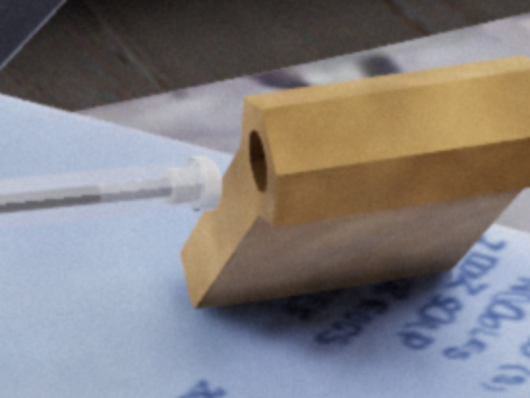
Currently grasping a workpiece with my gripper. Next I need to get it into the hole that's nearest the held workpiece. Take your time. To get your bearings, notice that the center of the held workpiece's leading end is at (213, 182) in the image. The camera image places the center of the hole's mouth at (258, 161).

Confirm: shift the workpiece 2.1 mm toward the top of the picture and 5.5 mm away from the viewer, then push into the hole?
Not yet. Tilt the workpiece's back end 2.6 degrees toward the bottom of the picture and 9.9 degrees away from the viewer, pivoting on its leading end. Then make that move, and guide it straight in.
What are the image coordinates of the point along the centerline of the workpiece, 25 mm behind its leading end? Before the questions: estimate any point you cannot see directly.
(51, 199)
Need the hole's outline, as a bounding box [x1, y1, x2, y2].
[249, 129, 267, 193]
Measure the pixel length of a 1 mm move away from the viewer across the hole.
1.6
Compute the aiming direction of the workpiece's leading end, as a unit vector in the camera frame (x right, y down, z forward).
[0.92, -0.08, 0.38]
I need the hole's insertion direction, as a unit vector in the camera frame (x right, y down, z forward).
[0.97, -0.14, 0.22]
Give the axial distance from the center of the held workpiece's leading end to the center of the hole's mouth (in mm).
8.4 mm
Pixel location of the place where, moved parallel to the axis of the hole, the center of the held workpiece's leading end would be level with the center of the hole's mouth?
(269, 174)
